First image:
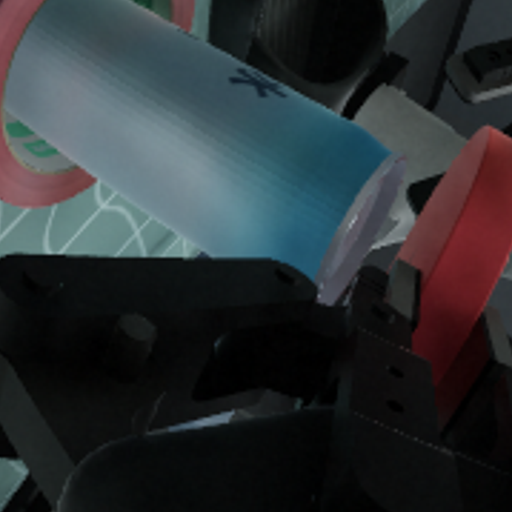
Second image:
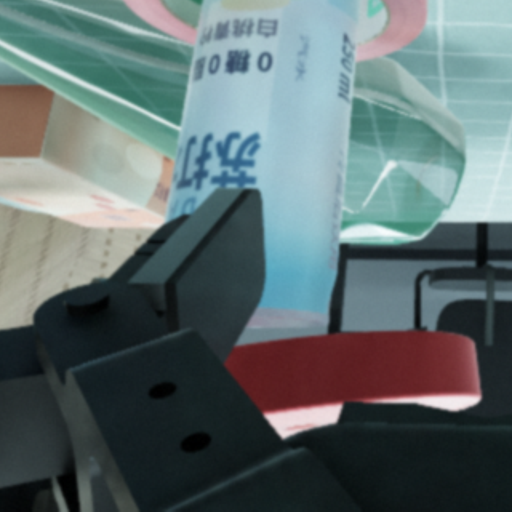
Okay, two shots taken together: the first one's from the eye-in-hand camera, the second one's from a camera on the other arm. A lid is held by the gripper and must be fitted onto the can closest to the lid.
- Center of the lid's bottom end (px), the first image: (407, 265)
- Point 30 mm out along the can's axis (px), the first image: (462, 291)
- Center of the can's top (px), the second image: (242, 322)
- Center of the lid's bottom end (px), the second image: (299, 368)
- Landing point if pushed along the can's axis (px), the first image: (370, 245)
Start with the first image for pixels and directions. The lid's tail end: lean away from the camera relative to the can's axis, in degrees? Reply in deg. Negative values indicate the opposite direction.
+10
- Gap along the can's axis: 1.2 cm
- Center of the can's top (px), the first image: (363, 237)
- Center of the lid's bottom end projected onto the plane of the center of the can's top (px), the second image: (304, 320)
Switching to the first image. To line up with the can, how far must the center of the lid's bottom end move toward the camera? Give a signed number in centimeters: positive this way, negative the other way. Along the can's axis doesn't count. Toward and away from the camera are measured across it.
+2.3
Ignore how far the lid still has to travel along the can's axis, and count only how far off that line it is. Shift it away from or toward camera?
Toward
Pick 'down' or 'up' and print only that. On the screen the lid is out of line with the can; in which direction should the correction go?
up
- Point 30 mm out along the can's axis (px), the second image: (228, 436)
